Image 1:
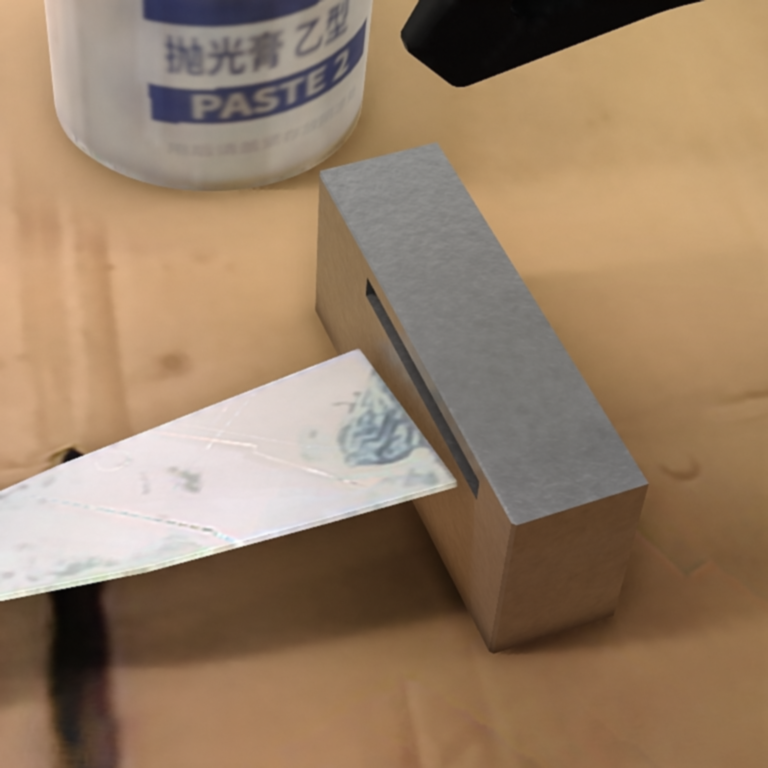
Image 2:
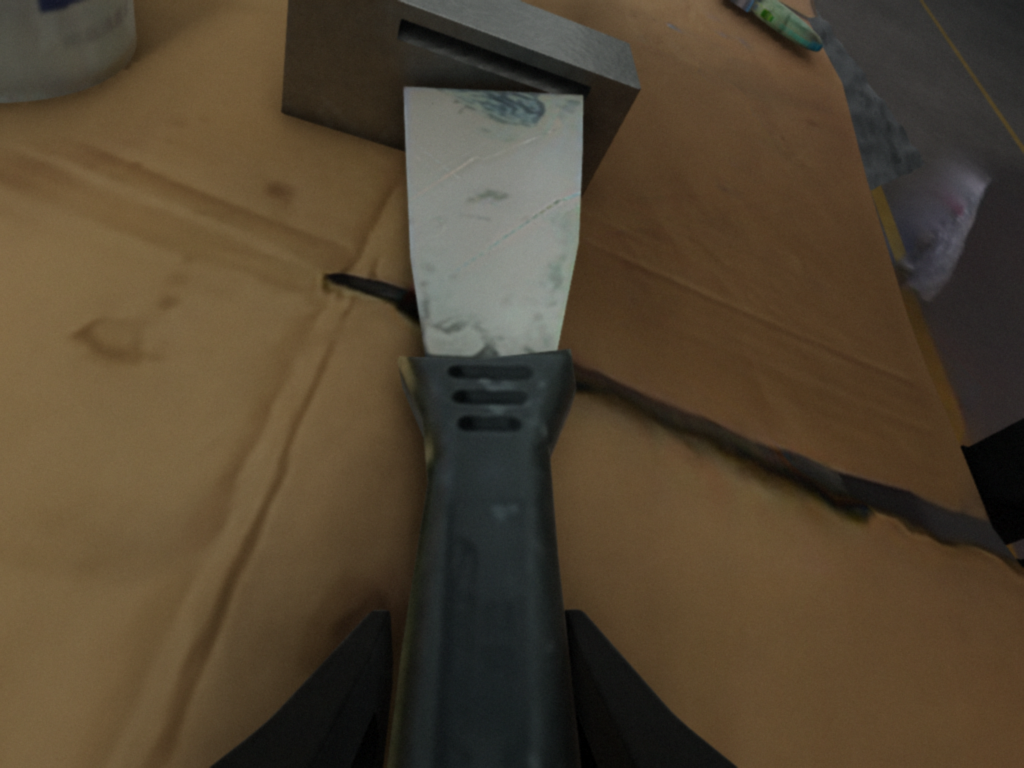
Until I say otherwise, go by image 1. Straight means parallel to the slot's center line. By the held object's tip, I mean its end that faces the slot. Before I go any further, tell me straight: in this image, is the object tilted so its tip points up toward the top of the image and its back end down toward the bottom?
Yes

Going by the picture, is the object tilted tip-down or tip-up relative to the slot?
tip-up

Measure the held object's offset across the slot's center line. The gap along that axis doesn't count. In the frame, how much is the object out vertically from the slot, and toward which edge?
4.7 mm, toward the bottom edge

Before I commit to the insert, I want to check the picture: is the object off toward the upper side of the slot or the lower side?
It's off toward the lower side in the picture.

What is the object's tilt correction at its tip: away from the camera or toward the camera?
The tip needs 2° away from the camera.

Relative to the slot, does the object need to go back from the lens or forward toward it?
Forward toward the lens, 4.5 mm.
